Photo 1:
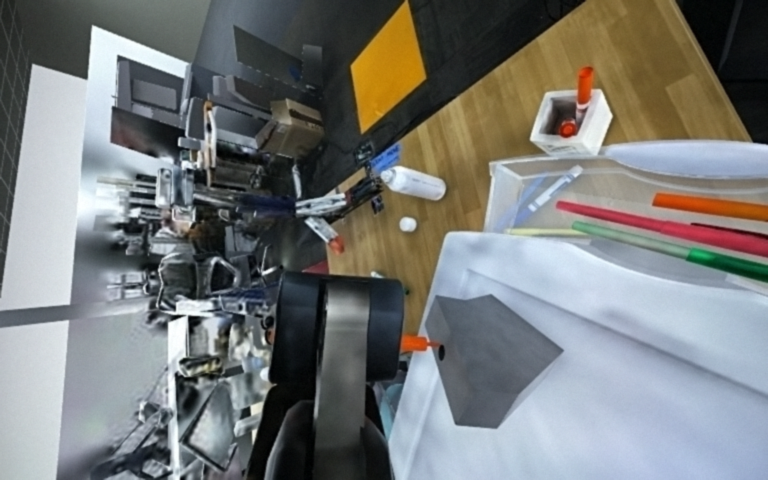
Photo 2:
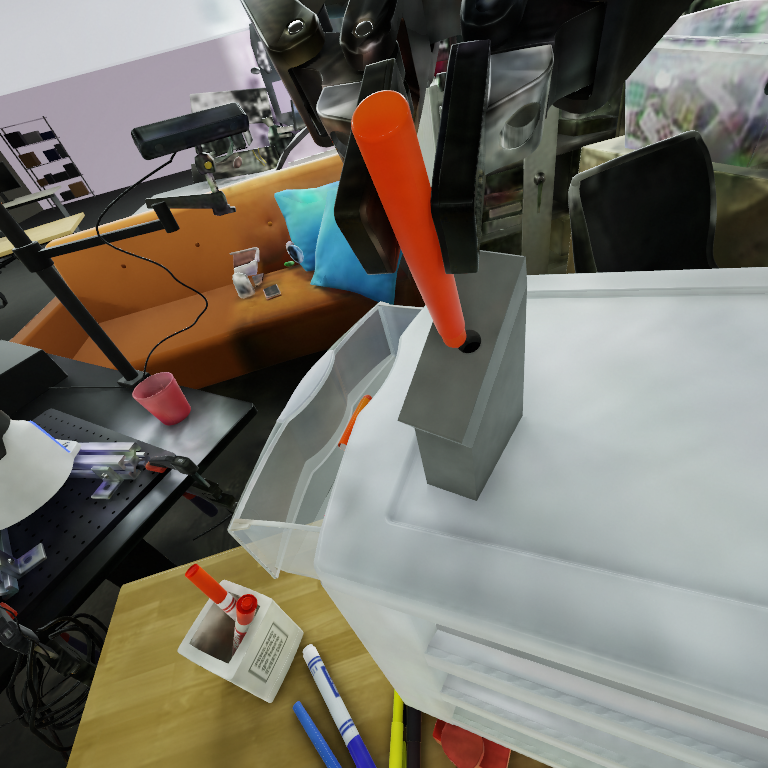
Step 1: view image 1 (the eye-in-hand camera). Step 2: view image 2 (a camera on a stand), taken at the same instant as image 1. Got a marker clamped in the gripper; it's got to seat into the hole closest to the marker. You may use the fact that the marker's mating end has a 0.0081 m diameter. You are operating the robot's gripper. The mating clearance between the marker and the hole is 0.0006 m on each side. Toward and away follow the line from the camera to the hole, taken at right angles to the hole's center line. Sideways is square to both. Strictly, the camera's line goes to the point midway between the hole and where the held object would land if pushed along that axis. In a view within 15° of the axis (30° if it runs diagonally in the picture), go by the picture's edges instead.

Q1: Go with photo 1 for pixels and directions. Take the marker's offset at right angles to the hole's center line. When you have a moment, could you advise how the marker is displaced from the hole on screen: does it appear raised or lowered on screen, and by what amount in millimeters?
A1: Raised, 4 mm
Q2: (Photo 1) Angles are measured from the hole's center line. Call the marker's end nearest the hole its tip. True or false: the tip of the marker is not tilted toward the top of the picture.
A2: False
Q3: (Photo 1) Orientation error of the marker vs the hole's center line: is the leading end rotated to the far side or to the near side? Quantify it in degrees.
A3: 1° to the near side
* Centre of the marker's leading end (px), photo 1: x=439, y=344
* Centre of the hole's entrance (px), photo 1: x=441, y=352
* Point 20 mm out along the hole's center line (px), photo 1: x=410, y=348
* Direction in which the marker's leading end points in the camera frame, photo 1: [0.98, 0.12, 0.17]
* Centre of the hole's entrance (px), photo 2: x=468, y=341
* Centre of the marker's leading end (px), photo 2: x=457, y=345
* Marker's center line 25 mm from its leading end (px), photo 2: x=448, y=319
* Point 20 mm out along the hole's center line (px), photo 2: x=458, y=321
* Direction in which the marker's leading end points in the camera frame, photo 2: [0.29, 0.23, 0.93]
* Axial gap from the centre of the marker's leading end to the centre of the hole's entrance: 1 mm
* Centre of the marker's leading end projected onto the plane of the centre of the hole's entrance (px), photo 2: x=458, y=346
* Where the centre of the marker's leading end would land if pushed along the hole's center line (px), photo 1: x=441, y=345
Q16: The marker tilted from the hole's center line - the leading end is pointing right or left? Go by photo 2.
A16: Left
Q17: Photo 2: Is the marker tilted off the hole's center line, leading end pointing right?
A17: No
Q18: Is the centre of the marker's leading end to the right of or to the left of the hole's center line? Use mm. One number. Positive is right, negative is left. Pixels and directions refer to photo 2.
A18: -4
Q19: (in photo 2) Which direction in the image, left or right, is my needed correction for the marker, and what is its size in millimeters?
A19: Right, 4 mm
